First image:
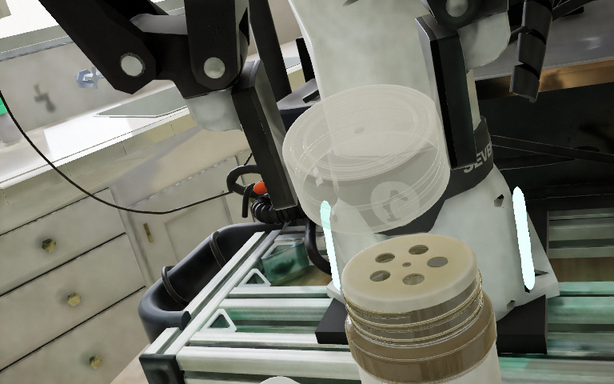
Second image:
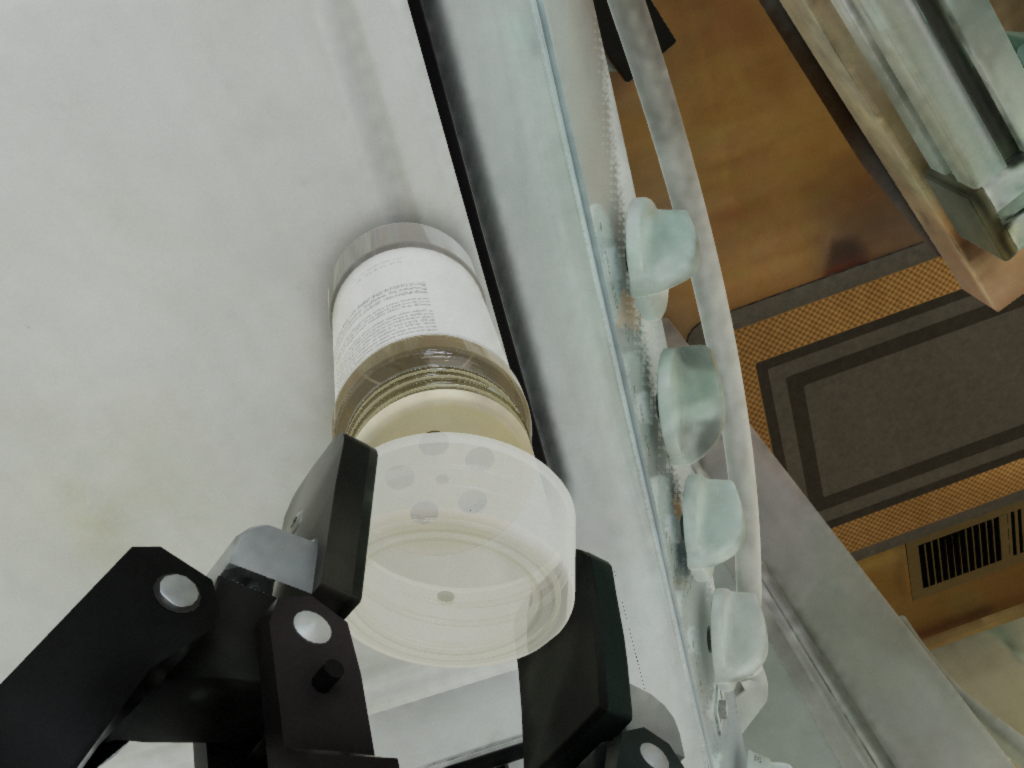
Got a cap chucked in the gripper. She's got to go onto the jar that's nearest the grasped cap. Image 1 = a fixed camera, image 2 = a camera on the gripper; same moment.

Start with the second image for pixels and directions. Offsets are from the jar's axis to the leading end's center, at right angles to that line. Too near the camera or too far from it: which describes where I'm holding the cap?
Too near the camera.
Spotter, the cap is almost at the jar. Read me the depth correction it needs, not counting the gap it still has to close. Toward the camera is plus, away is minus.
-7.7 mm
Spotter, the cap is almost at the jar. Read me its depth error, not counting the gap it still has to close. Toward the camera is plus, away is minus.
+7.7 mm
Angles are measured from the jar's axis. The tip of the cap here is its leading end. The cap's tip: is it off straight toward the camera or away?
Toward, by 14°.
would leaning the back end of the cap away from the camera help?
no
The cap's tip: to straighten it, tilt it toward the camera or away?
Away, by 14°.
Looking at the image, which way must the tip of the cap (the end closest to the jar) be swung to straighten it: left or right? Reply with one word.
left
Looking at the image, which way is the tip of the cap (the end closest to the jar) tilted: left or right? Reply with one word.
right
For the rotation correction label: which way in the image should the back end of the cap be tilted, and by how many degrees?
Right, 14°
